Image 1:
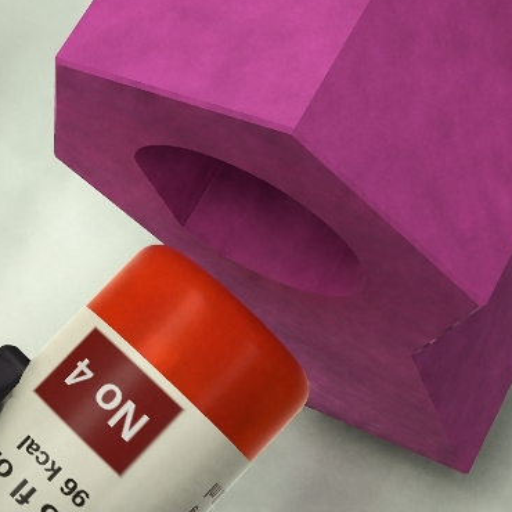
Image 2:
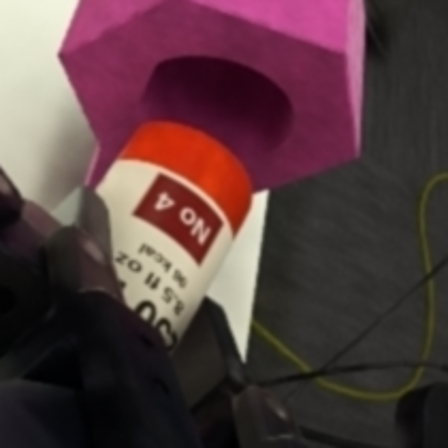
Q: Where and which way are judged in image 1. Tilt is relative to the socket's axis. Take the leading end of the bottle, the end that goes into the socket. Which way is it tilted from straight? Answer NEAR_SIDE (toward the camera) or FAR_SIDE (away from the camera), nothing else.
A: NEAR_SIDE
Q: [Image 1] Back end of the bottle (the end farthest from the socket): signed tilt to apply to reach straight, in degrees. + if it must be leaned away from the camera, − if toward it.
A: -9°
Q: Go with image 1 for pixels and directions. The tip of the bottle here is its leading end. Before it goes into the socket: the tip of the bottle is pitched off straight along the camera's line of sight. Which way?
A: Toward the lens
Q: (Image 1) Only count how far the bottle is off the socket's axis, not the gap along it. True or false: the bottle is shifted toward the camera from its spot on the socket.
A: False
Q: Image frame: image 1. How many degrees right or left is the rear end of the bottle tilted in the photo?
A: 13° left.
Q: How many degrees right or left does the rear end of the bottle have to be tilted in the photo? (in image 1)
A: 13° right.
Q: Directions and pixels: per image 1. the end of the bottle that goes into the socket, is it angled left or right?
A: right
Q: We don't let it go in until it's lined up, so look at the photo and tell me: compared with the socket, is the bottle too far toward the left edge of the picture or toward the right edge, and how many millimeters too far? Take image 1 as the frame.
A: Toward the right edge, 5 mm
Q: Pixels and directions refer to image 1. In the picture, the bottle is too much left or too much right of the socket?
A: Too much right
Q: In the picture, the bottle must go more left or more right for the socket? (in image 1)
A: More left
